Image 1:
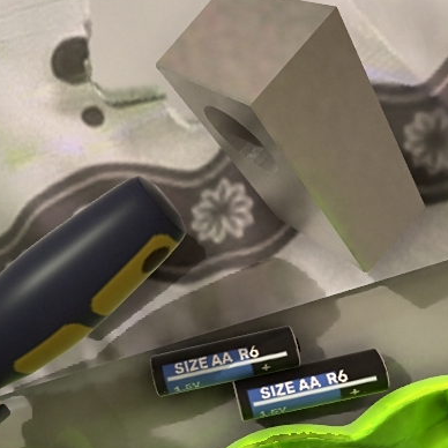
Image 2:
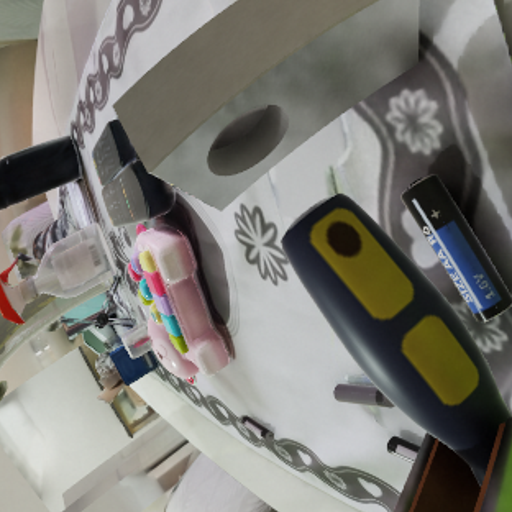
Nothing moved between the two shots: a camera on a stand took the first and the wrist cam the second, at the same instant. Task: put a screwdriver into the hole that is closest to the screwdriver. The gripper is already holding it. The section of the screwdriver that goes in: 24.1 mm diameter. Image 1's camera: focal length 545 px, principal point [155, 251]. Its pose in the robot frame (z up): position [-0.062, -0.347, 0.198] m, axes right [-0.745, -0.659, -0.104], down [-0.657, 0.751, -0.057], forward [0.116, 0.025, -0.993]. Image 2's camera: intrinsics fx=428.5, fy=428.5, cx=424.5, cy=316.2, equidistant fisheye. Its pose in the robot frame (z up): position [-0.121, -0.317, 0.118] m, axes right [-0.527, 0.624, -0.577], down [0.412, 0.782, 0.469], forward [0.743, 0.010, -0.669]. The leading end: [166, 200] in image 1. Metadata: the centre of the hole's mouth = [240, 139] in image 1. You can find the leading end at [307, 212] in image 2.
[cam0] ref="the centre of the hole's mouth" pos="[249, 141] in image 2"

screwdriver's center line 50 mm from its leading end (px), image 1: [33, 312]
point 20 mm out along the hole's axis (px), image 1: [189, 198]
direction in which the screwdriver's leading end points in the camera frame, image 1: [0.76, -0.62, -0.19]
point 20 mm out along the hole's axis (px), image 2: [290, 196]
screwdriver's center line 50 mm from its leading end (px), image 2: [424, 360]
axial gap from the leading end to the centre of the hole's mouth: 23.9 mm
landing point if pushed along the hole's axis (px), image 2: [259, 149]
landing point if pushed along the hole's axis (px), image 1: [225, 133]
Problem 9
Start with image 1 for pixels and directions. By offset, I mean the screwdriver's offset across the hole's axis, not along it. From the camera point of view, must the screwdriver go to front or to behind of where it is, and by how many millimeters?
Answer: To front, 5.6 mm
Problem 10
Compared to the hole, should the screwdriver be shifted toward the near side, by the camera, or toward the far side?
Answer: Toward the near side, 5.6 mm.
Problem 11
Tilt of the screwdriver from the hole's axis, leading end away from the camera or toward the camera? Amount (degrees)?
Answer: toward, 9.6°
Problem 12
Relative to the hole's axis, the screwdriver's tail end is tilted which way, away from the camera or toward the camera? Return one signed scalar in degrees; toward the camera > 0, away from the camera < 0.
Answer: -9.6
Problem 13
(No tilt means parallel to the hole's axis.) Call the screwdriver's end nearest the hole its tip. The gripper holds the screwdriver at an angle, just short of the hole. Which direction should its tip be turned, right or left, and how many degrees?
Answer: Left, 8.9 degrees
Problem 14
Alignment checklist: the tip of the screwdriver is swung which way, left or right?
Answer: right
